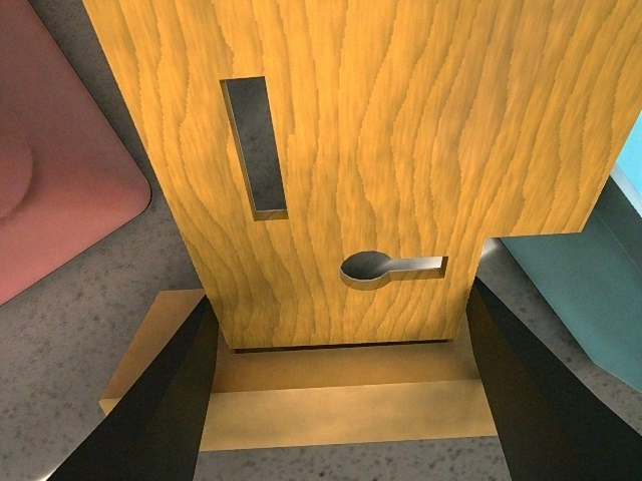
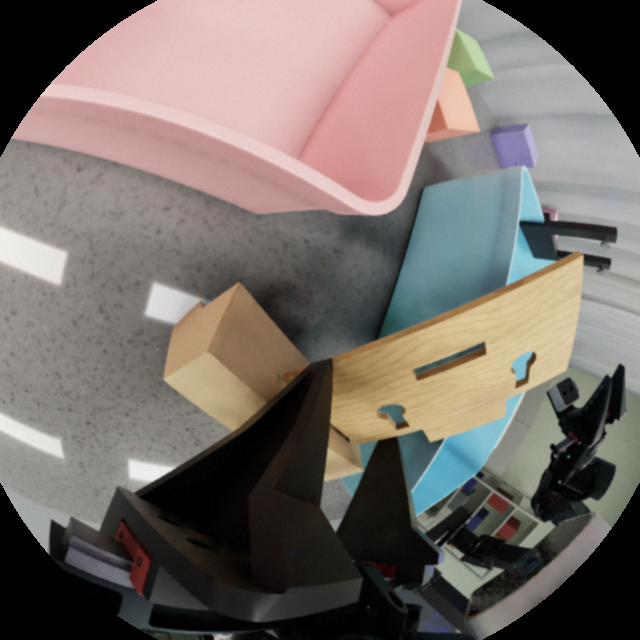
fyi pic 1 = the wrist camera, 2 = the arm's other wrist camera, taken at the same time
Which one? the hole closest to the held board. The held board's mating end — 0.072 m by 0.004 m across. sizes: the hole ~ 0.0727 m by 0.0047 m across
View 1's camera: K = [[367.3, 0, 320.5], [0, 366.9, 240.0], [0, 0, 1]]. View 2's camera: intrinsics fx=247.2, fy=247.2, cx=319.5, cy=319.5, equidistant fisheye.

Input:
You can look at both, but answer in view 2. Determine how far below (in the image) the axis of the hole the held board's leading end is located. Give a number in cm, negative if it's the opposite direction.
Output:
0.2
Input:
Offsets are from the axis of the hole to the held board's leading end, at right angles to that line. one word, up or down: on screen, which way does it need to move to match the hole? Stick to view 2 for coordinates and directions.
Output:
up
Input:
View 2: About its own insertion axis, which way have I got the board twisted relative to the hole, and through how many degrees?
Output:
Clockwise, through 2 degrees.
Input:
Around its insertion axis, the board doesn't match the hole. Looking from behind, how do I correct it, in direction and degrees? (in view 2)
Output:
Counter-clockwise by 2°
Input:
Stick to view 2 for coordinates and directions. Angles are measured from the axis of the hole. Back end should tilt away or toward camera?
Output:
away
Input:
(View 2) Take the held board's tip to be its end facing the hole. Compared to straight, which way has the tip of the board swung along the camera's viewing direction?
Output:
Away from the camera
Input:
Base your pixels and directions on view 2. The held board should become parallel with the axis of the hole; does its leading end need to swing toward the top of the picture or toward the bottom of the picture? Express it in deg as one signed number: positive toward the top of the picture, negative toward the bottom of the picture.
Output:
-6
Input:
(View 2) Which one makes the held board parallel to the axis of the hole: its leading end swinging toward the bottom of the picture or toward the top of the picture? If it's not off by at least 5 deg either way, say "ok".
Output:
down
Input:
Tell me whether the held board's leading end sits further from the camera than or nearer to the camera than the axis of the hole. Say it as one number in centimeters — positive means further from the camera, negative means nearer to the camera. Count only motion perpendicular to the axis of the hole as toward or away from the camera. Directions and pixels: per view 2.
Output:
-0.1
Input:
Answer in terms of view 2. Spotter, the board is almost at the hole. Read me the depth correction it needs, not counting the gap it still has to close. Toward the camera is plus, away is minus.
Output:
-1 mm
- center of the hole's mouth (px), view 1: [341, 342]
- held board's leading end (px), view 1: [341, 339]
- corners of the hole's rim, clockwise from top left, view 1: [232, 343], [449, 331], [454, 342], [230, 354]
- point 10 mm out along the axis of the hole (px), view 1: [340, 320]
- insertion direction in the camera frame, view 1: [0.05, 0.86, 0.51]
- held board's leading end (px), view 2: [326, 416]
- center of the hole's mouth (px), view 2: [319, 415]
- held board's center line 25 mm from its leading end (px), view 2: [371, 405]
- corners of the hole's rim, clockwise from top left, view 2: [277, 373], [348, 436], [349, 443], [277, 381]
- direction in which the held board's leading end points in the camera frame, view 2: [-0.84, 0.37, 0.40]
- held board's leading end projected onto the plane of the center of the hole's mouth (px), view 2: [319, 418]
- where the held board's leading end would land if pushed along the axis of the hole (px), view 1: [341, 347]
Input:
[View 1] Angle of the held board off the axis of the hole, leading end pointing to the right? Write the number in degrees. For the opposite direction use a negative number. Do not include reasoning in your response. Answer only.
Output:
1
